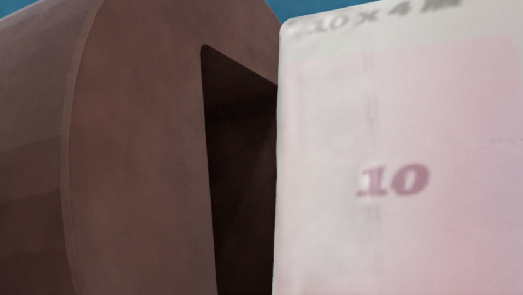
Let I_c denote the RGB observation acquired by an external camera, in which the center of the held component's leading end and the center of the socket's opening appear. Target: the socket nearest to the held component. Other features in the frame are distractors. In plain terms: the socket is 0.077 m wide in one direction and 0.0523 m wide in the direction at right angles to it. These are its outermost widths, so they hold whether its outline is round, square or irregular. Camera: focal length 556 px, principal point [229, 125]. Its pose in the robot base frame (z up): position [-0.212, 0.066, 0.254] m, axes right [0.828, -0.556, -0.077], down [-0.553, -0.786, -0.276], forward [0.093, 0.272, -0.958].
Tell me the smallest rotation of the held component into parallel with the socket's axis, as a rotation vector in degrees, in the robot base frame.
[-3, 1, 6]
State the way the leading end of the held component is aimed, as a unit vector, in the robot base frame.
[-0.72, 0.53, -0.44]
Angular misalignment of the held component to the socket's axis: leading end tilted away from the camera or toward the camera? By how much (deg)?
away, 1°
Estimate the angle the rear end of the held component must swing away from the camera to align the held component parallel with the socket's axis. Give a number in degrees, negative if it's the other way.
+1
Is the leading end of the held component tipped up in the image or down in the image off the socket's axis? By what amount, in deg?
up, 7°
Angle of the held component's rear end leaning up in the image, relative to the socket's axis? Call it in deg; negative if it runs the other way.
-7
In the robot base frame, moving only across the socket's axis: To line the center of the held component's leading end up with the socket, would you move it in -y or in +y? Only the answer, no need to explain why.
-y
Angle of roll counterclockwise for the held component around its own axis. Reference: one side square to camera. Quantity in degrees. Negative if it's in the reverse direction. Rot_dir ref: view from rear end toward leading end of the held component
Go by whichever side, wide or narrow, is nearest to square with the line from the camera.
-14
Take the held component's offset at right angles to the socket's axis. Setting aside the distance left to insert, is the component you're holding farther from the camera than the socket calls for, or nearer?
Farther
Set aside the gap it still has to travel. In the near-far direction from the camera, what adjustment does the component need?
Move it nearer the camera.
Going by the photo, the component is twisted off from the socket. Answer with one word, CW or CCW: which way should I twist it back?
CCW
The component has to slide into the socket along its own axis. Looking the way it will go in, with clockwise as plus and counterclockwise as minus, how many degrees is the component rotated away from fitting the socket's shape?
+6°
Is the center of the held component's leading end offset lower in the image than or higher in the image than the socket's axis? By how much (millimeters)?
higher, 1.8 mm
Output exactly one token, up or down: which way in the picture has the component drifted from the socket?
up
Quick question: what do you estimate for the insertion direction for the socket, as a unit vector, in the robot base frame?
[-0.78, 0.43, -0.45]
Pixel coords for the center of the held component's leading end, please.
[309, 185]
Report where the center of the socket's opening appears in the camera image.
[262, 200]
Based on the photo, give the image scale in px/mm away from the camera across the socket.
1.7
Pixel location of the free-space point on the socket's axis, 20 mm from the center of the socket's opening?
[332, 188]
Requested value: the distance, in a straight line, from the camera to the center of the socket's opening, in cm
15.2 cm
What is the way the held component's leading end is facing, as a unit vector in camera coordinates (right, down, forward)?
[-0.86, 0.10, 0.50]
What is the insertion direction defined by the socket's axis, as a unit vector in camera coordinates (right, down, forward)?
[-0.85, 0.22, 0.48]
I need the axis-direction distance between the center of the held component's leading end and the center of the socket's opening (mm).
13.4 mm
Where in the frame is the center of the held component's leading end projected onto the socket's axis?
[308, 192]
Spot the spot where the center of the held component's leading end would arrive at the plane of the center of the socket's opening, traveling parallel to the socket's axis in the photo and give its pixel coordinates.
[264, 193]
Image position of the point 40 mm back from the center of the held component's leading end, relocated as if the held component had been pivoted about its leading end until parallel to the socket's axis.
[471, 155]
